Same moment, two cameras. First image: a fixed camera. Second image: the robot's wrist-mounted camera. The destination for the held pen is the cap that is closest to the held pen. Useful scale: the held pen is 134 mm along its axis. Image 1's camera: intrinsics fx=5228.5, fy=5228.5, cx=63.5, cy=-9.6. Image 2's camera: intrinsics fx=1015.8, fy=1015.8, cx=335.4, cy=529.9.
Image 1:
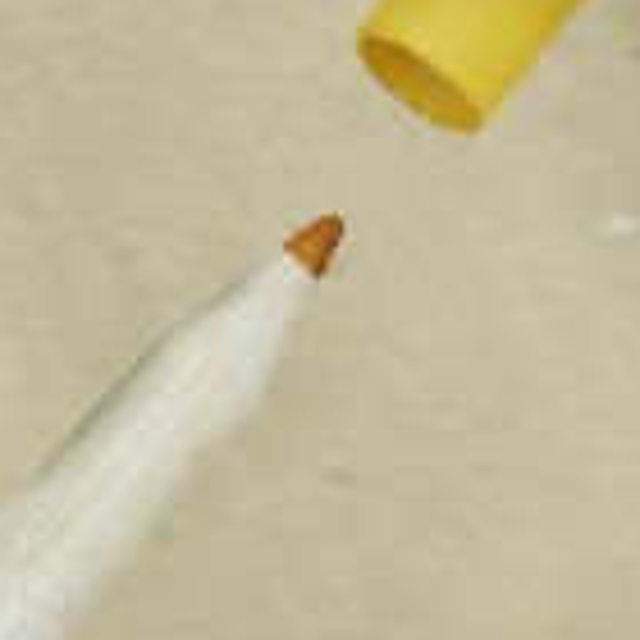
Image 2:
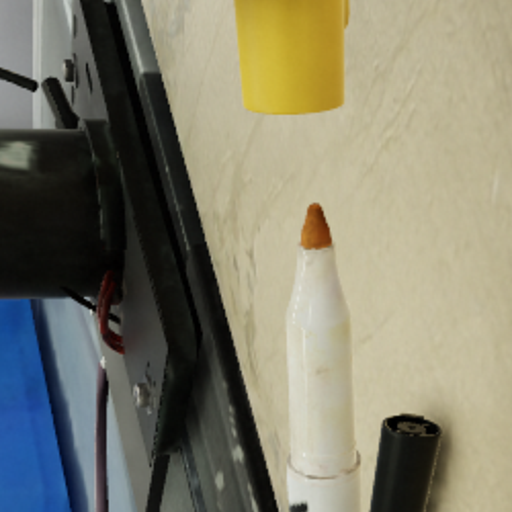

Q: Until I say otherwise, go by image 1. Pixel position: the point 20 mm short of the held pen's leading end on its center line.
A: (146, 441)
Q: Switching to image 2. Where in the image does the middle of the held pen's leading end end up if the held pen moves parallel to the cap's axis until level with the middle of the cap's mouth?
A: (310, 104)
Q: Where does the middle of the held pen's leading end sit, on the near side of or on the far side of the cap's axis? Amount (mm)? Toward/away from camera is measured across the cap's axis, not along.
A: 0.5 mm to the near side
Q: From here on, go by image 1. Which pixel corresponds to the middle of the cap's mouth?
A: (416, 83)
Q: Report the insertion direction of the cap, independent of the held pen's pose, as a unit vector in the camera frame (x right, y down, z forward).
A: [0.60, -0.75, 0.28]
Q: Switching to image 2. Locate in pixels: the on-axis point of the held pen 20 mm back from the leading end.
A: (320, 365)
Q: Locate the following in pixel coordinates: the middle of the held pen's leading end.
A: (315, 203)
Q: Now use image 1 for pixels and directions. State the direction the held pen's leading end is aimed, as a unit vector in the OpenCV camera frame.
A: [0.65, -0.72, 0.25]
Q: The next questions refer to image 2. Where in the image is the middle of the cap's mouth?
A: (294, 104)
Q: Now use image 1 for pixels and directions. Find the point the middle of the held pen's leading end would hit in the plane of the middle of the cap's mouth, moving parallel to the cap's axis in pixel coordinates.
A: (429, 100)
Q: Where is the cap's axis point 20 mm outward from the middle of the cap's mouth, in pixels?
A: (239, 312)
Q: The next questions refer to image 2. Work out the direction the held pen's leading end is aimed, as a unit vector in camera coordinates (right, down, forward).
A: [-0.02, -0.80, -0.60]
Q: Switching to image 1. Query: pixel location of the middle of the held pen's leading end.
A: (339, 217)
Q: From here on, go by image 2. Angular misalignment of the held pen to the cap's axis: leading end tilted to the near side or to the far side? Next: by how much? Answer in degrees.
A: 3.7 degrees to the near side
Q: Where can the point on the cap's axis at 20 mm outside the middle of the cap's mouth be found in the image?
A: (303, 286)
